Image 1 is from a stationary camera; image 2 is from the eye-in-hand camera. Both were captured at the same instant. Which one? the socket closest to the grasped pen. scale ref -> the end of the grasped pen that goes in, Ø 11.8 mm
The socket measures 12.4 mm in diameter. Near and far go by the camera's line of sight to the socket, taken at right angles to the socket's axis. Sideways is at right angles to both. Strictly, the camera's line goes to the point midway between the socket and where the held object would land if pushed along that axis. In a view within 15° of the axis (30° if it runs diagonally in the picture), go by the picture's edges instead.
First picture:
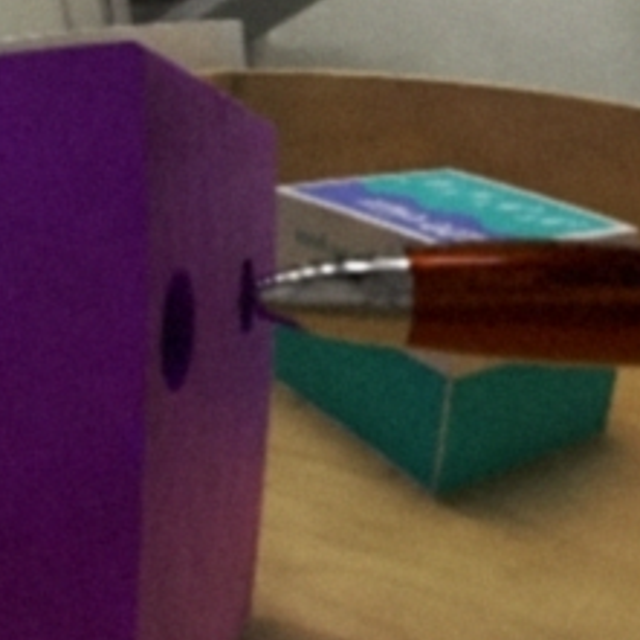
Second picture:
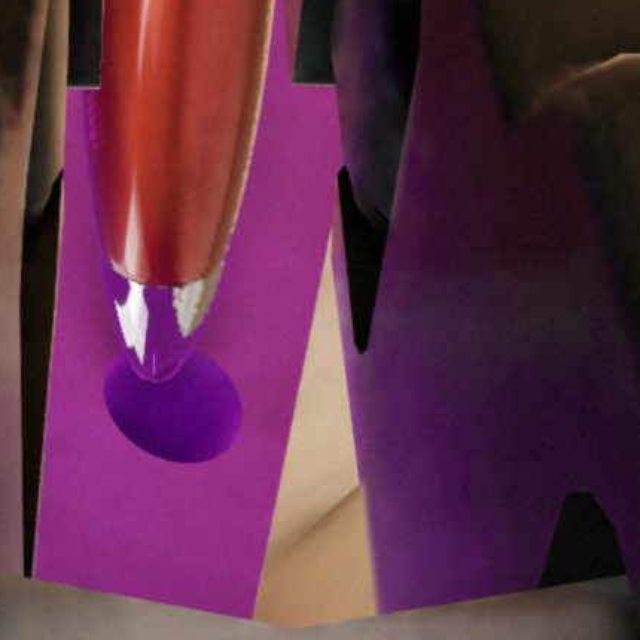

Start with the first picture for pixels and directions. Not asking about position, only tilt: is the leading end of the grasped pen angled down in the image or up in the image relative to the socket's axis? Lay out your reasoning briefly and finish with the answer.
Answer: Leading end at [254, 297]
30 mm back along its center line: [534, 302]
If it were straight, that would be at [552, 329]
The difference has a component of 27.8 px up in the image
At about 10.24 px/mm, that's 27.8 / 10.24 = 2.7 mm
Its back end leans asin(2.7 / 30) = 5° that way, so its leading end points down in the image
So: down
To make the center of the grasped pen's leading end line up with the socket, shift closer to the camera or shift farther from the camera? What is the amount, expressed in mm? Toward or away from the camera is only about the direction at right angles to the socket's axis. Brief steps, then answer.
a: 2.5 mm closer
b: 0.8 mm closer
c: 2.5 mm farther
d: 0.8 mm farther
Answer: The first picture: leading end at [254, 297], socket at [178, 330]
The second picture: leading end at [155, 365], socket at [173, 399]
Let g be the gap along the axis, d the offset away from the first picture's camera, and s the offset downward in the first picture
s ≈ -3.8 mm
In the first picture it looks 7.4 mm out along the axis: 0.96 g + 0.27 d + 0.01 s = 7.4
In the second picture it looks -2.5 mm across the axis (right is positive): -1.0 d = -2.5
Solving: g = 7.0 mm, d = 2.5 mm
So: a
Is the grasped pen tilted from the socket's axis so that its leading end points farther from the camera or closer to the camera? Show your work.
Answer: If it were straight, the grasped pen would be seen about 80° from end-on
It's seen about 93° from end-on
Its back end leans 93 - 80 = 13° farther from the camera, so its leading end points closer to the camera
So: closer
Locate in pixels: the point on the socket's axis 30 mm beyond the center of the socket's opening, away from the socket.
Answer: [482, 362]
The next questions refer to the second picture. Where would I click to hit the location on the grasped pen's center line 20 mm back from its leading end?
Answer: [167, 191]
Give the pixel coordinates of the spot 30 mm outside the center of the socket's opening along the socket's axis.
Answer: [290, 155]
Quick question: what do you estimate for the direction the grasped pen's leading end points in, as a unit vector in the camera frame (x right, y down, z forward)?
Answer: [-0.04, 0.80, 0.59]
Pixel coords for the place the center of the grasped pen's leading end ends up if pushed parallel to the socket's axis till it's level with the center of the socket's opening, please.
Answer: [131, 418]
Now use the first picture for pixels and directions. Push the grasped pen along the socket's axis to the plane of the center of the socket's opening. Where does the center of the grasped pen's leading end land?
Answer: [187, 293]
